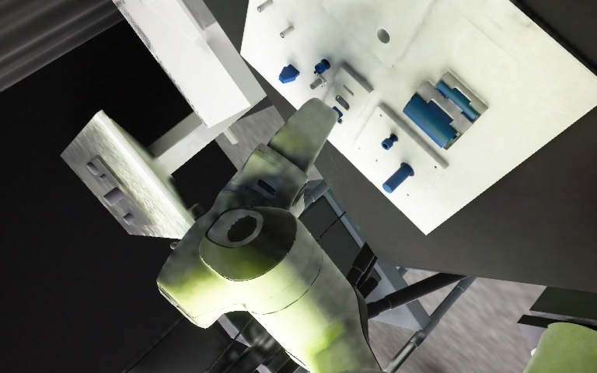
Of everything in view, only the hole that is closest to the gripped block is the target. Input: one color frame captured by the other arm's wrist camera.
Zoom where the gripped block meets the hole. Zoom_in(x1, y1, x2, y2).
zoom_in(280, 60, 380, 160)
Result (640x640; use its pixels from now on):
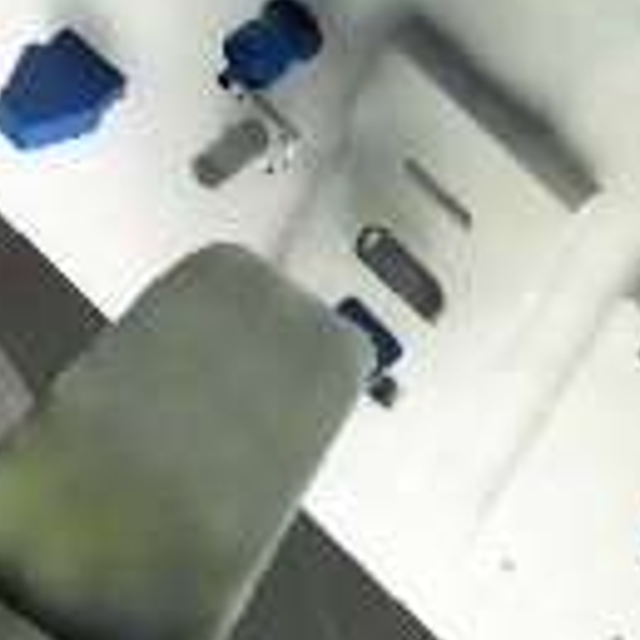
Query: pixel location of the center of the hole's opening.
(401, 273)
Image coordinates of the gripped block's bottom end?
(372, 329)
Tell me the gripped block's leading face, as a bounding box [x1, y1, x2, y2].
[337, 291, 407, 367]
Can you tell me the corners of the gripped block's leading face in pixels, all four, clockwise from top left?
(351, 291), (407, 350), (392, 367), (337, 308)
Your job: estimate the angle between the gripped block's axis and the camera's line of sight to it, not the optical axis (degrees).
58
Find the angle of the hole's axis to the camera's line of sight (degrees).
58
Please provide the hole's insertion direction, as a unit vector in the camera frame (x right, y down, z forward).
[0.69, -0.61, 0.40]
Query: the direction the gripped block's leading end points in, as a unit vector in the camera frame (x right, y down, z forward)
[0.68, -0.61, 0.41]
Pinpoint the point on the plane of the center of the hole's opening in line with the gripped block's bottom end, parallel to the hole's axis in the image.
(416, 292)
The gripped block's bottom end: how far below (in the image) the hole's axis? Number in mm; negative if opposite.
4.8
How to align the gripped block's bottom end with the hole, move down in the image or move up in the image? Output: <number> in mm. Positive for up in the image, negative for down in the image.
4.8
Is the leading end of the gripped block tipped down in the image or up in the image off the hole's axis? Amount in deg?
1° up
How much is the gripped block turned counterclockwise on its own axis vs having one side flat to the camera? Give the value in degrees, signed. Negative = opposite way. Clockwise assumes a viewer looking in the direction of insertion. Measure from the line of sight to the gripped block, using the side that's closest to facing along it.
5
